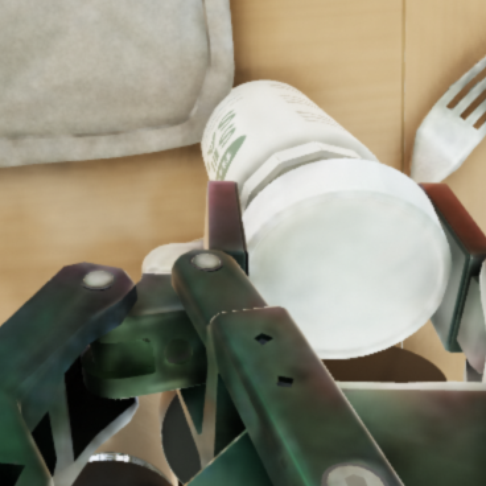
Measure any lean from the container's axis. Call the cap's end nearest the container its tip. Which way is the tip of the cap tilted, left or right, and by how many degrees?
Right, 5 degrees

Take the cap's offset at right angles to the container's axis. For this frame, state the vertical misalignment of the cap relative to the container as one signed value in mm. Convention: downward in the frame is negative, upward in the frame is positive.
+0.8 mm

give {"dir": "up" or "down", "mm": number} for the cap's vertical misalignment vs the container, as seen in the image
{"dir": "up", "mm": 0.8}

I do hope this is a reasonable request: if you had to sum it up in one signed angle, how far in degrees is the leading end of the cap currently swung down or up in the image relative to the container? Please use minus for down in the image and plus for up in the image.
+14°
